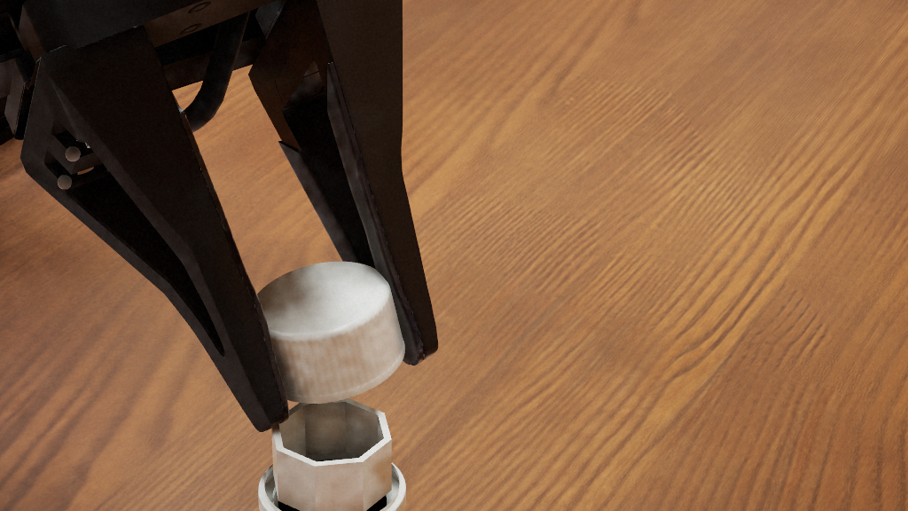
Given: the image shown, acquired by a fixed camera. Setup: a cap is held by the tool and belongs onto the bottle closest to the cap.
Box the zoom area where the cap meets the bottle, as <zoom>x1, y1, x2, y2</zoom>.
<zoom>190, 211, 490, 511</zoom>
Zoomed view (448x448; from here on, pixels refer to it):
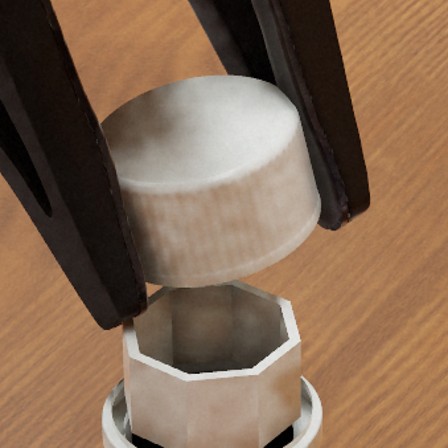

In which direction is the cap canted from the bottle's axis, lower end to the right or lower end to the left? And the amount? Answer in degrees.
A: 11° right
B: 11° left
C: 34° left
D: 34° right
A

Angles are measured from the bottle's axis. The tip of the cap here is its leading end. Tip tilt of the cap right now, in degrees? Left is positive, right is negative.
-11°

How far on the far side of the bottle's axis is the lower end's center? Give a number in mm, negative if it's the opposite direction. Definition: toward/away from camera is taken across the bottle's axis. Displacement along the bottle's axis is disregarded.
15.8

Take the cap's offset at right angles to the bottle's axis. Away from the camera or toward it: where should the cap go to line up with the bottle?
Toward it

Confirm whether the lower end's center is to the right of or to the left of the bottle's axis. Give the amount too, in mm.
Right, 0.7 mm
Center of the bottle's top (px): (210, 328)
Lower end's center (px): (214, 224)
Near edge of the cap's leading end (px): (215, 285)
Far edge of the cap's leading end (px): (213, 167)
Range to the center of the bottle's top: 42.2 cm
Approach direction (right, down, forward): [-0.01, 0.87, 0.49]
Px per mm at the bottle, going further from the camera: 4.3
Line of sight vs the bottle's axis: 56°
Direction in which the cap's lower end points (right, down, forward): [0.17, 0.85, 0.50]
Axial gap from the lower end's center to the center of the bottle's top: 6.2 mm
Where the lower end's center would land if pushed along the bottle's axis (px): (214, 262)
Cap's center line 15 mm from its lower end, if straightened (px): (212, 130)
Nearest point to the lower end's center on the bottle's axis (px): (210, 289)
